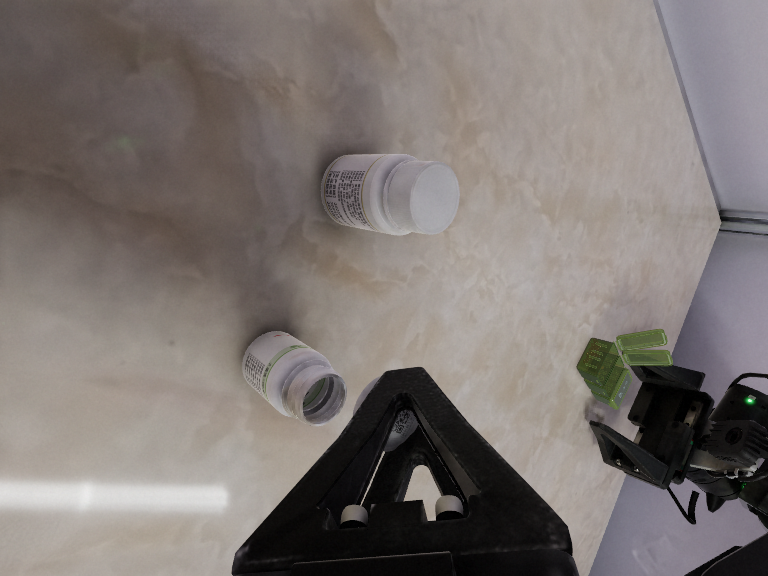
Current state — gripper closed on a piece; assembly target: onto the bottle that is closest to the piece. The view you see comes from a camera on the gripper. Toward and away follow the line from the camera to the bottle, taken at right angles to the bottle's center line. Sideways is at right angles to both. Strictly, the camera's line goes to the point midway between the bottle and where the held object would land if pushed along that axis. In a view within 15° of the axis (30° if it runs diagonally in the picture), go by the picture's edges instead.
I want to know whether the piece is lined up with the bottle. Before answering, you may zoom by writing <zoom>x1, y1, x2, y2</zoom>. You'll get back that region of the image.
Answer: <zoom>250, 290, 420, 460</zoom>
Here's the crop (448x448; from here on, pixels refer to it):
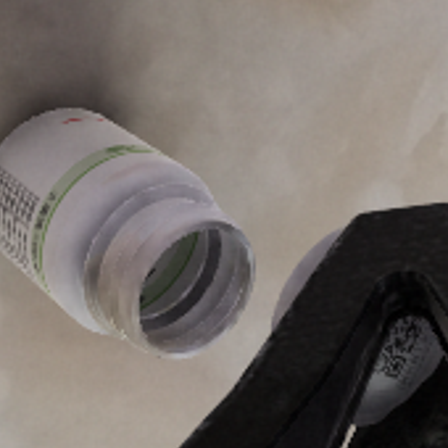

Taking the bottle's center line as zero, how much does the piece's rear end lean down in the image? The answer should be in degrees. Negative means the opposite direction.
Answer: 0

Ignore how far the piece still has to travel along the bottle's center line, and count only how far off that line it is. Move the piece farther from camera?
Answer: No

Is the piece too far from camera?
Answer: Yes

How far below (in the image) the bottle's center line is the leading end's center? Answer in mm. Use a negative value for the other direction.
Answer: -10

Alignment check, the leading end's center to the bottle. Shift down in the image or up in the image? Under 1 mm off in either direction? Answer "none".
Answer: Down

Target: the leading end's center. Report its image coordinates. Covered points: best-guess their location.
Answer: (339, 305)

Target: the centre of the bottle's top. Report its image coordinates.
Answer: (196, 291)

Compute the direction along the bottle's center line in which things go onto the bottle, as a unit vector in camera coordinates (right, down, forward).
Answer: [-0.64, -0.22, 0.74]

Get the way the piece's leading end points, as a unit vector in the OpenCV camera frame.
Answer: [-0.67, -0.26, 0.70]

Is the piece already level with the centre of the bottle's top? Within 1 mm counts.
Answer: No

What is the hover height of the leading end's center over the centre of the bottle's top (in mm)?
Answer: 19 mm

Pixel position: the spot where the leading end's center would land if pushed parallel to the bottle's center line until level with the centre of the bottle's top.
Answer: (264, 255)
